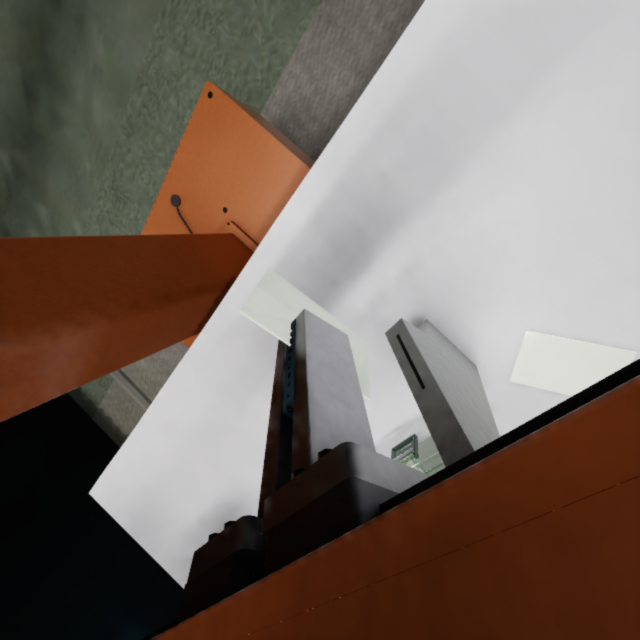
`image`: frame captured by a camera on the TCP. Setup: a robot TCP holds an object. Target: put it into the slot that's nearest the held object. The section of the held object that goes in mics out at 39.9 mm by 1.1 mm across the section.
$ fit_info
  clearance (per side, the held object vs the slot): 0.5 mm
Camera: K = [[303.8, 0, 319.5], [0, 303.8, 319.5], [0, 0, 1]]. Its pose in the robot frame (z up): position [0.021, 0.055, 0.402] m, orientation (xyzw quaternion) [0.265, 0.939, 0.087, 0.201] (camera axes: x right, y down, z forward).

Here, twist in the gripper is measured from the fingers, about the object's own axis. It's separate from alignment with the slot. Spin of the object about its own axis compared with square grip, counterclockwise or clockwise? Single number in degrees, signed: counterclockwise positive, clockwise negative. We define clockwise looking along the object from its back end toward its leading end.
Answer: -2
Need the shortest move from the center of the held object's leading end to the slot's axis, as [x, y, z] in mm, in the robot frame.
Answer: [-2.6, -11.1, -14.9]
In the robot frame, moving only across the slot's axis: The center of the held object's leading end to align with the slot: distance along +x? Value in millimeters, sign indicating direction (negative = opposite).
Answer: -2.6
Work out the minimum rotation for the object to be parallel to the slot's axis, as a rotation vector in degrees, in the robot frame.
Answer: [-15, -4, 0]
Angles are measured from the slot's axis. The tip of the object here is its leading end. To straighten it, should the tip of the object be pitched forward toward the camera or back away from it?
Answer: The tip should be pitched back away from the camera.
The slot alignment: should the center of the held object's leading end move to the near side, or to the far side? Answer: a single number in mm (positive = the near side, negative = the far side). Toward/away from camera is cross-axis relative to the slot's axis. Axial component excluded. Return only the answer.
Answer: -13.0
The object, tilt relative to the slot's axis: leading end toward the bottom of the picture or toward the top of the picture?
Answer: down
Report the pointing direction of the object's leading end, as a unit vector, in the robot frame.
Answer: [-0.24, 0.92, -0.32]
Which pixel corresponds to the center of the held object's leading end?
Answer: (368, 368)
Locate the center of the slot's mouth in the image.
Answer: (409, 359)
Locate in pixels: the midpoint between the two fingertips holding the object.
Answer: (313, 337)
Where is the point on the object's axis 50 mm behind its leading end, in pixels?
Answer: (280, 304)
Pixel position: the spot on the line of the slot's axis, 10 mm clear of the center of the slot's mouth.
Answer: (397, 352)
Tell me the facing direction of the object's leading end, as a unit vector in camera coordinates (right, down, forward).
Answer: [0.78, 0.58, 0.24]
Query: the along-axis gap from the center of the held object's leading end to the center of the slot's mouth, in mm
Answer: 32.9 mm
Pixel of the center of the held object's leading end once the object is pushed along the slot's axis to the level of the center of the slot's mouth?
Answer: (414, 391)
